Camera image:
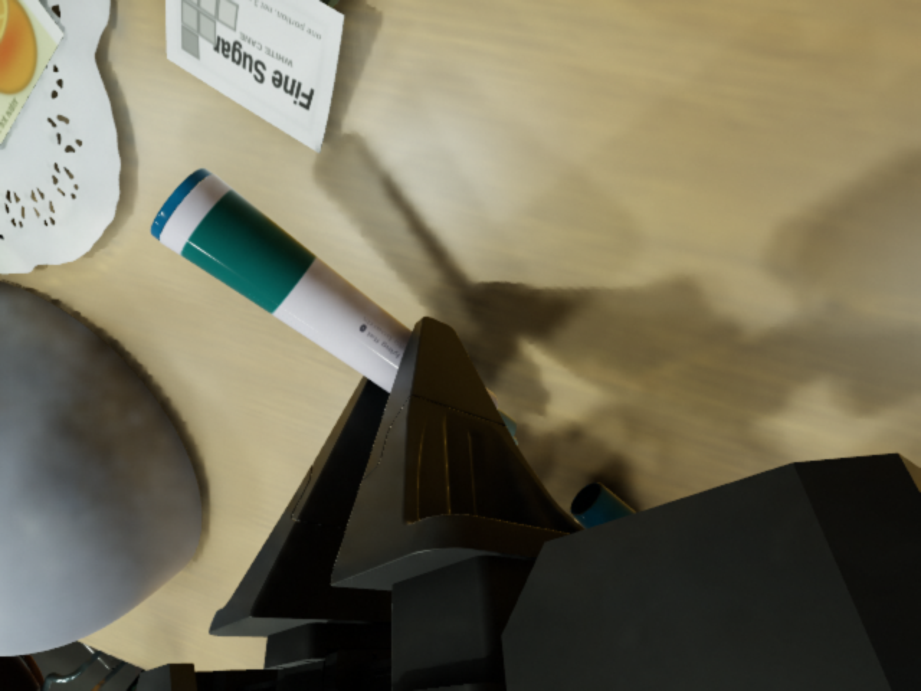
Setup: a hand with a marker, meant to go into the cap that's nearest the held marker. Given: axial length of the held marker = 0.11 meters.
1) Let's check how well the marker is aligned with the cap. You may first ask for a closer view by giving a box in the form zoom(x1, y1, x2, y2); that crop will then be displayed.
zoom(480, 420, 630, 570)
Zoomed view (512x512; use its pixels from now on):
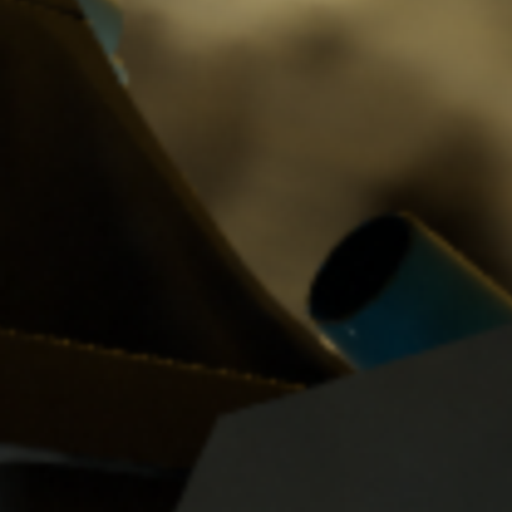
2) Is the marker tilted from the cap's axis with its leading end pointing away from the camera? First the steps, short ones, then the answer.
If it were straight, the marker would be seen about 73° from end-on
It's seen about 59° from end-on
Its tail end leans 73 - 59 = 14° towards the camera, so its leading end points away from the camera
Final answer: yes
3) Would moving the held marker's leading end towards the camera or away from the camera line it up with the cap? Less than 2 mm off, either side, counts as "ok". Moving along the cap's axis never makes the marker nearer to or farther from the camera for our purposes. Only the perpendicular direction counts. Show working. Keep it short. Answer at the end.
Leading end at (121,87), cap at (359,267)
Gap along the axis ≈ 30.0 mm
Pushed straight in, it lands at (358,312)
Its miss has a component of 29.9 px towards the camera
Scale that way ≈ 5.21 px/mm
Offset = 29.9 / 5.21 = 5.7 mm
Final answer: away
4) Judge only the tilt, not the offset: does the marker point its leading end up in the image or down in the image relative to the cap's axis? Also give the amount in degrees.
up, 6°
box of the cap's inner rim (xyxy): [309, 215, 409, 321]
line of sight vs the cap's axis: 64°
